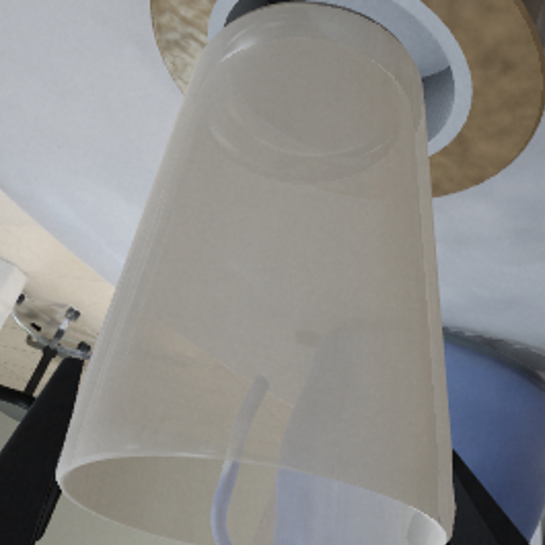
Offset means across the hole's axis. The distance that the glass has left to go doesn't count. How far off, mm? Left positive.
5 mm

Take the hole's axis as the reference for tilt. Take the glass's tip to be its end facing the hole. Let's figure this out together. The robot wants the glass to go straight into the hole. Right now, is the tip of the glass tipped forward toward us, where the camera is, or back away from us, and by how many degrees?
Back away from us, 8 degrees.

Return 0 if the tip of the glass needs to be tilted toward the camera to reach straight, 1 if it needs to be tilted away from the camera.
0

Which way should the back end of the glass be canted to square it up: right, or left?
It should be canted left.

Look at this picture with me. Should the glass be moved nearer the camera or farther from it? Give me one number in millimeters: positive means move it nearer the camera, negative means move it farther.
-3 mm

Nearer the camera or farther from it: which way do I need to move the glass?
Farther from it.
